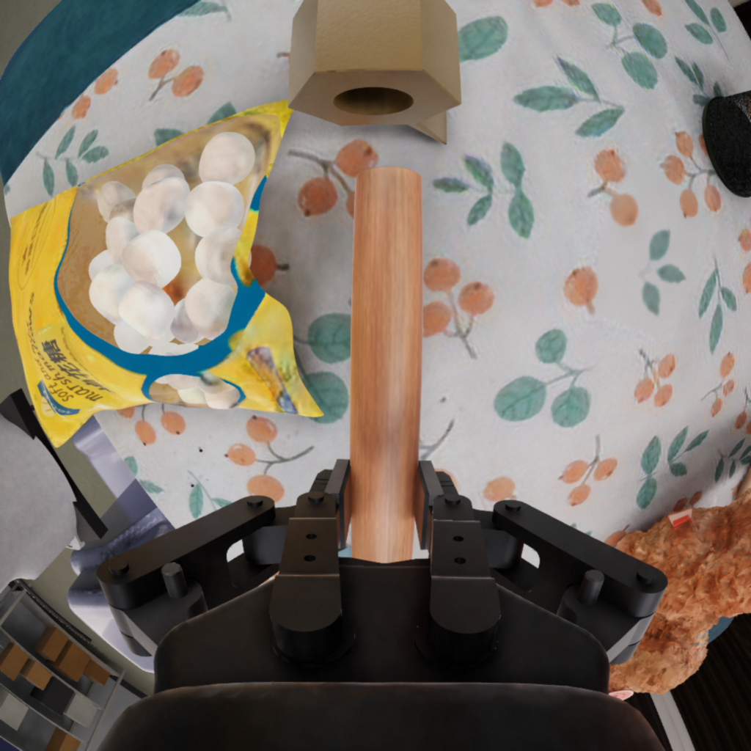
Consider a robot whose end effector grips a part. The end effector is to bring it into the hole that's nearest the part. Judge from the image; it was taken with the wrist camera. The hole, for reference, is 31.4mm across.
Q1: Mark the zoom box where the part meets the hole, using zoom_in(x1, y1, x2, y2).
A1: zoom_in(180, 0, 580, 400)
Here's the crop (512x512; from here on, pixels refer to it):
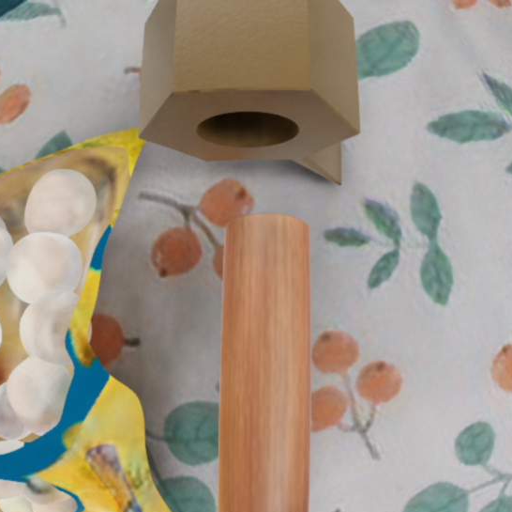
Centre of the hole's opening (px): (247, 130)
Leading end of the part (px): (267, 229)
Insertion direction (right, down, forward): [0.00, -0.94, -0.34]
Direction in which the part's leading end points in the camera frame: [0.01, -0.99, -0.14]

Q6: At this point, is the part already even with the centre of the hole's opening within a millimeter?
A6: No
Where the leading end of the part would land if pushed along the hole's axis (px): (267, 133)

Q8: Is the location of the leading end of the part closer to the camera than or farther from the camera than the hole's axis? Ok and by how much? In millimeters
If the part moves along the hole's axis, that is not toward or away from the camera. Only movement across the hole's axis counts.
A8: Farther, 2.5 mm

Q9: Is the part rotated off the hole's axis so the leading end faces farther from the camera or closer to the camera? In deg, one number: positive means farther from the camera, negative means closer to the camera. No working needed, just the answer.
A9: +11.9

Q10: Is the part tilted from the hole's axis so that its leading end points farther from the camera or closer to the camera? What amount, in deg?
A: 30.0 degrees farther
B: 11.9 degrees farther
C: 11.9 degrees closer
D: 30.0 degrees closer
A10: B

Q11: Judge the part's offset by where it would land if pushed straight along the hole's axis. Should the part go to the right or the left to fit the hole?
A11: It should go to the left.
